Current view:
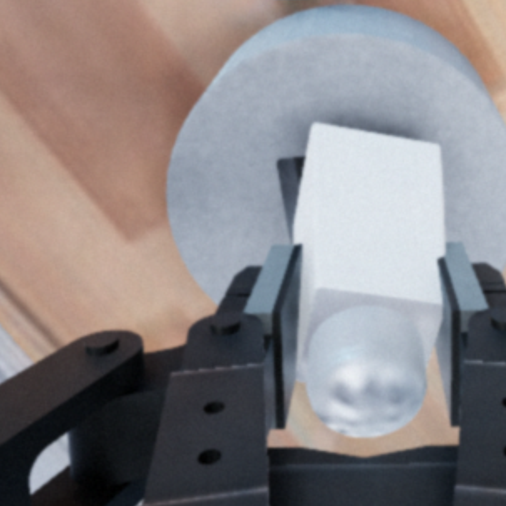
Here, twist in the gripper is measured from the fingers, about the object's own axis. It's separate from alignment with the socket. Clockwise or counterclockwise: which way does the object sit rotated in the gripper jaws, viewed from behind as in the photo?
Clockwise
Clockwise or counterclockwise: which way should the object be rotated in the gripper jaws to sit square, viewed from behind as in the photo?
Counterclockwise
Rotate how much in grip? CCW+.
+12.0°
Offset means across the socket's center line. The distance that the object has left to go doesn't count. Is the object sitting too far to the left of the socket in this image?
No
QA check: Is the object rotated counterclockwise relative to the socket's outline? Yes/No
No
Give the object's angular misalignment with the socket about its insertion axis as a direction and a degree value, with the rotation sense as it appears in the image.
clockwise 17.8 deg
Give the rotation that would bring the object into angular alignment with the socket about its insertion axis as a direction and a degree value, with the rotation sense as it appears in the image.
anticlockwise 17.8 deg
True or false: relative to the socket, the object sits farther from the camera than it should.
False
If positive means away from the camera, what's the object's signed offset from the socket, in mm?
-12.0 mm
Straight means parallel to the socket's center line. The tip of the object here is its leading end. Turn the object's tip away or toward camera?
away
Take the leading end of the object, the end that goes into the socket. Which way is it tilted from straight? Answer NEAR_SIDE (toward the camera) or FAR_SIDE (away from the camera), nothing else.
NEAR_SIDE
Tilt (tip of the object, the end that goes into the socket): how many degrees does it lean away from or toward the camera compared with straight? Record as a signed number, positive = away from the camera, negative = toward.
-6.5°
